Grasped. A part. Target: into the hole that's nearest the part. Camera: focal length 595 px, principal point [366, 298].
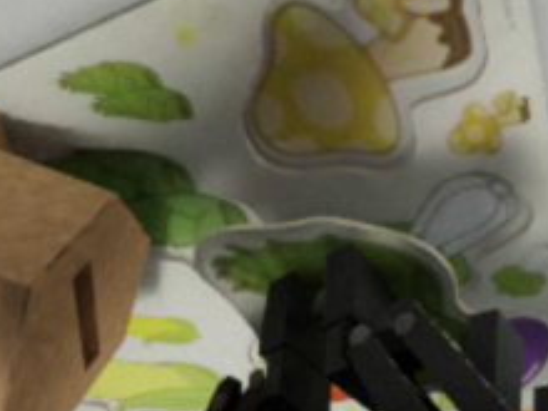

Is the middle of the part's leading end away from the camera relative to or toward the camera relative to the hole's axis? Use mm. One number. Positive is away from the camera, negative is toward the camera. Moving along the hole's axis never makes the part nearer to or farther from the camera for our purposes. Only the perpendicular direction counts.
-5
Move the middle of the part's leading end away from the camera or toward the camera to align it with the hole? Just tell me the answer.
Away
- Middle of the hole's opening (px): [88, 319]
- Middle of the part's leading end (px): [195, 251]
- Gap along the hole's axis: 20 mm
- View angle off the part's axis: 73°
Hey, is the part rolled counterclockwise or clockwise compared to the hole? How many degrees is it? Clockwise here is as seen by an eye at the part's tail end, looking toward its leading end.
Clockwise, 14°
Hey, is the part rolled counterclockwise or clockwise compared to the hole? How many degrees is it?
Clockwise, 14°
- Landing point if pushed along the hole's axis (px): [120, 223]
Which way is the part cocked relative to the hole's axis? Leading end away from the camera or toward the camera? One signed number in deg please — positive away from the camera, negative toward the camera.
2
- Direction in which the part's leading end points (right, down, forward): [-0.93, -0.37, 0.02]
